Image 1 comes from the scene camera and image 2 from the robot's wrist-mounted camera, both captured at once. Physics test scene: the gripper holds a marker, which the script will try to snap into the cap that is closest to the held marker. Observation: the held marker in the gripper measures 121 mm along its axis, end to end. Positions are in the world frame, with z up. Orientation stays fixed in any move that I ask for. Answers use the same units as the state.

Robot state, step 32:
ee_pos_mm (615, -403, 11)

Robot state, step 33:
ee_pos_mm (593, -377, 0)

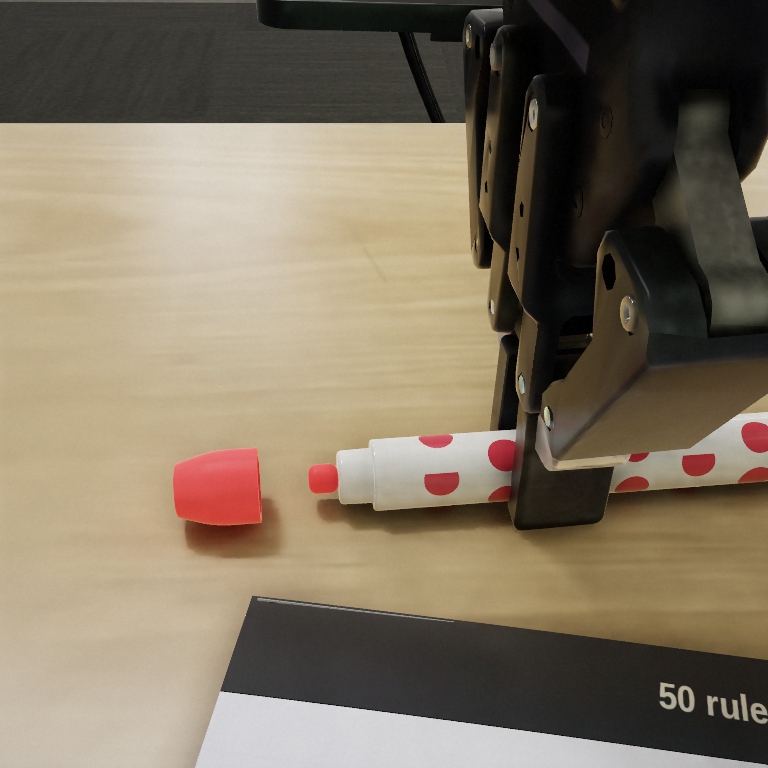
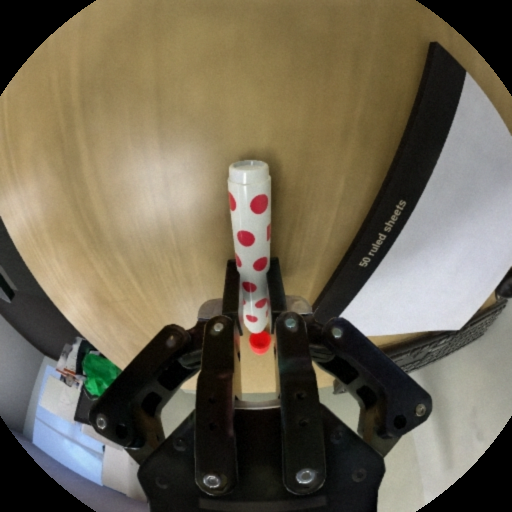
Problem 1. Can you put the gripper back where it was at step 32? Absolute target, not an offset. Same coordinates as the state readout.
(615, -403, 11)
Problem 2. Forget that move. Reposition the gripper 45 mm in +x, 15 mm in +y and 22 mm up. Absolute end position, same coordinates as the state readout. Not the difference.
(638, -362, 22)
